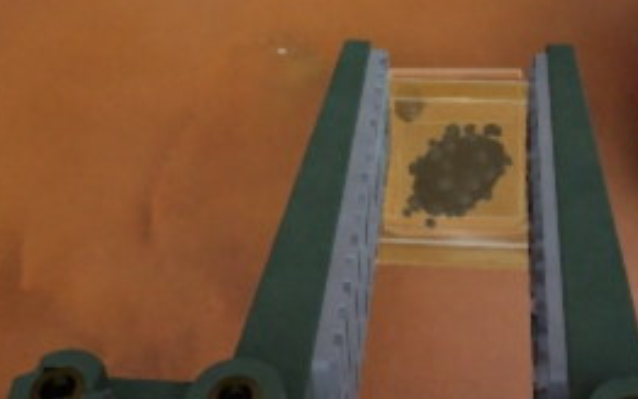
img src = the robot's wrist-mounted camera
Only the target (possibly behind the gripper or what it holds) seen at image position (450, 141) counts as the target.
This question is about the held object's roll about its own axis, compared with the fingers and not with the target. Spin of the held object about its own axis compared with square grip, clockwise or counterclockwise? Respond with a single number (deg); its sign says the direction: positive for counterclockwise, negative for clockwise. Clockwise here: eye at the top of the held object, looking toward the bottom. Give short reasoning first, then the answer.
Across its bottom, its midline runs from [379, 178] to [538, 183]
Square in the fingers, that would run from [379, 178] to [538, 183]
So it's rolled about 0°
=> 0

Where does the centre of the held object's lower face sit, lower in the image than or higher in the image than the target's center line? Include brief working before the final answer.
Bottom at [458, 180], target at [450, 141]
Gap along the axis ≈ 17.5 mm
Pushed straight on, it lands at [465, 199]
Its miss has a component of 58.5 px down in the image
Scale that way ≈ 4.87 px/mm
Offset = 58.5 / 4.87 = 12.0 mm
=> Lower

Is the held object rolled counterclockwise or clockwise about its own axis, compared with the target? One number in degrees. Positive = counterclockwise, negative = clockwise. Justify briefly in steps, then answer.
Across its bottom, its midline runs from [379, 178] to [538, 183]
Matched to the target, that would run from [379, 178] to [538, 183]
So it's rolled about 0°
=> 0

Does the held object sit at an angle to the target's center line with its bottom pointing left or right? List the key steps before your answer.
Bottom at [458, 180]
10 mm back along its center line: [457, 167]
If it were straight, that would be at [454, 168]
The difference has a component of 3.0 px right
At about 5.63 px/mm, that's 3.0 / 5.63 = 0.5 mm
Its top leans asin(0.5 / 10) = 3° that way, so its bottom points left
=> Left

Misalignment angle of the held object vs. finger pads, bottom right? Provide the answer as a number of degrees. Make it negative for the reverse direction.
0

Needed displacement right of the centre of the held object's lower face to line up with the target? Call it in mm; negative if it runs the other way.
-2.7

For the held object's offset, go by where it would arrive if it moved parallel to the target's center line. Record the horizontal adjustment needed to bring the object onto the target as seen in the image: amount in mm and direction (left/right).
2.7 mm left

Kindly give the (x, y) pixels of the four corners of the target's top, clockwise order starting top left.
[383, 67], [523, 67], [523, 221], [375, 218]

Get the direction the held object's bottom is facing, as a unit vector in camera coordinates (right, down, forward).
[0.08, 0.42, 0.90]

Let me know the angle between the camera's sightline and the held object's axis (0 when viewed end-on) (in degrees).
14°

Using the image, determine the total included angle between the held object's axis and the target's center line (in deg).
3°
